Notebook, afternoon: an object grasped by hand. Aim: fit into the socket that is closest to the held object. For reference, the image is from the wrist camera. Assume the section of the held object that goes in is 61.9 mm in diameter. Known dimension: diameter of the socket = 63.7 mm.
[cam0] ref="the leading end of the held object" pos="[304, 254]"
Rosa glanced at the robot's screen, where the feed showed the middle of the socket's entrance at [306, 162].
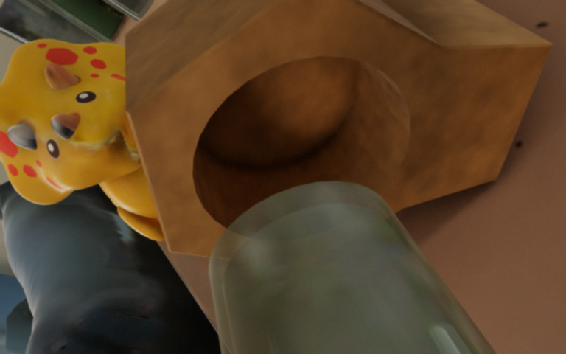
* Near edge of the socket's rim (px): [269, 68]
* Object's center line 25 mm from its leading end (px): [333, 325]
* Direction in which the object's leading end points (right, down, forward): [-0.28, -0.63, 0.72]
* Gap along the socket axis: 8.9 mm
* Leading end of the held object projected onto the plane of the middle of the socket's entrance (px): [296, 233]

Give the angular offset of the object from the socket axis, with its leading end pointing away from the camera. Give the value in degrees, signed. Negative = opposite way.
-1

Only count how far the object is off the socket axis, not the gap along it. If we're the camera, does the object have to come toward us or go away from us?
toward us

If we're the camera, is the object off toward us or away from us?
away from us

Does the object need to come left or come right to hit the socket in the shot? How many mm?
Right, 11.8 mm

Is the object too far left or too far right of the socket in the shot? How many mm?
Left, 11.8 mm
